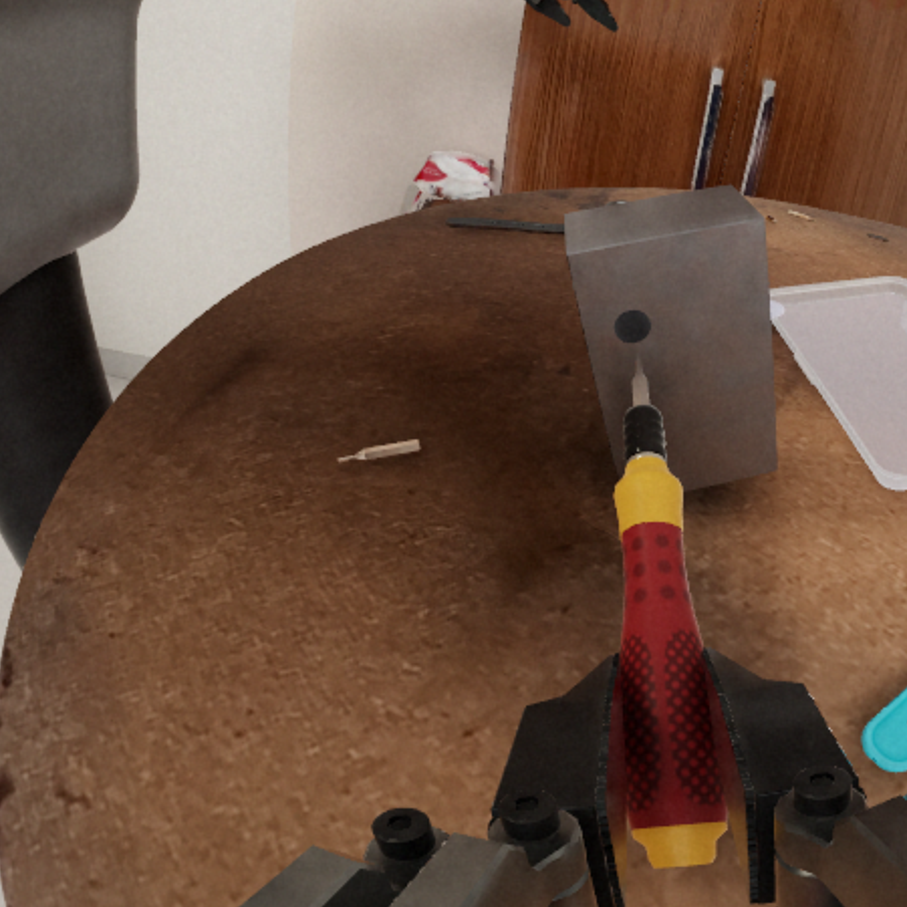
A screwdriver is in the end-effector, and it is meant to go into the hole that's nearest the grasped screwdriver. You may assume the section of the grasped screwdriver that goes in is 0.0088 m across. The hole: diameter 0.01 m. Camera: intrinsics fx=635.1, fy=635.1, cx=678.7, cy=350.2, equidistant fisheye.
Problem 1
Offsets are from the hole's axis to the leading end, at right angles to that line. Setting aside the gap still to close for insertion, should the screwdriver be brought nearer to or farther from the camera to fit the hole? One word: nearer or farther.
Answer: nearer
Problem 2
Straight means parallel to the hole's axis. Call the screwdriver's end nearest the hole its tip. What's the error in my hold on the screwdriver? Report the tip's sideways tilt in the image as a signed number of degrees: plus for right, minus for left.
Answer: 7°
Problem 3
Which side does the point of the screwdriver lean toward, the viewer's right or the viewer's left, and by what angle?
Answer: The viewer's right, 7°
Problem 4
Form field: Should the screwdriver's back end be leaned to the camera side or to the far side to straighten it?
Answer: The back end should be leaned 14° to the camera side.
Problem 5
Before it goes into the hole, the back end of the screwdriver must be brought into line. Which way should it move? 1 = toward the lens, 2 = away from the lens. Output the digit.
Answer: 1
